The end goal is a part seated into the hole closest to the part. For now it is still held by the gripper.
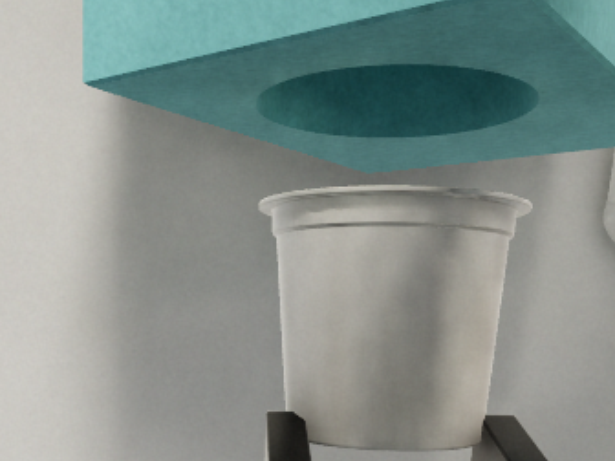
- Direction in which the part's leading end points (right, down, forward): [0.02, -0.99, -0.11]
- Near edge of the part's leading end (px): (393, 184)
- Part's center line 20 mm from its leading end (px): (387, 313)
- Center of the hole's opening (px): (393, 106)
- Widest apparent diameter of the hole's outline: 284 px
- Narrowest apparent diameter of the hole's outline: 73 px
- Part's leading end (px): (392, 206)
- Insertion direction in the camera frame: [0.02, -0.99, -0.11]

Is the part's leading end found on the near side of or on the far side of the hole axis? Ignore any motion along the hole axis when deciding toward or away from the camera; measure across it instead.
Near side

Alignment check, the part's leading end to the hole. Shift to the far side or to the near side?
Far side
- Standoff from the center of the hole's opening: 19.9 mm

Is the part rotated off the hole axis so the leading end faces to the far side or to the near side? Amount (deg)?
0.4° to the near side
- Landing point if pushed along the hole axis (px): (395, 97)
